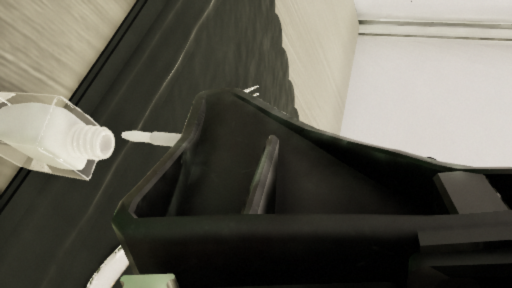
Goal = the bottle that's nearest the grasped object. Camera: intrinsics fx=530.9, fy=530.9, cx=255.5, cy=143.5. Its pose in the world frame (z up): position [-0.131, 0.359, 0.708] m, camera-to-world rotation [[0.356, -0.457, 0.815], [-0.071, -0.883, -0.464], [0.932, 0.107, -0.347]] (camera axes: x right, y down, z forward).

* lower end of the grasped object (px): (123, 135)
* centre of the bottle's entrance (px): (106, 144)
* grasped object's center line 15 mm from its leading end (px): (161, 138)
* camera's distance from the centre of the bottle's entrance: 19.0 cm
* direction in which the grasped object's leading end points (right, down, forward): [-0.93, -0.09, 0.35]
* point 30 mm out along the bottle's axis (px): (183, 154)
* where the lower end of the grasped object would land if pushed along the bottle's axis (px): (111, 133)
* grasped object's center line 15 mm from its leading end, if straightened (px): (161, 139)
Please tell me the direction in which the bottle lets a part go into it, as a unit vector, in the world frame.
[0.00, 0.00, -1.00]
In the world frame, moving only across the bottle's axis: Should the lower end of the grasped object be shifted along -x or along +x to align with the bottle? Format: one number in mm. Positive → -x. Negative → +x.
3.6
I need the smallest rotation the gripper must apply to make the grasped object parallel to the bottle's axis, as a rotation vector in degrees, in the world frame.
[1, 0, 0]
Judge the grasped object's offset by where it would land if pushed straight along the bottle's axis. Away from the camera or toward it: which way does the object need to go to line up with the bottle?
toward
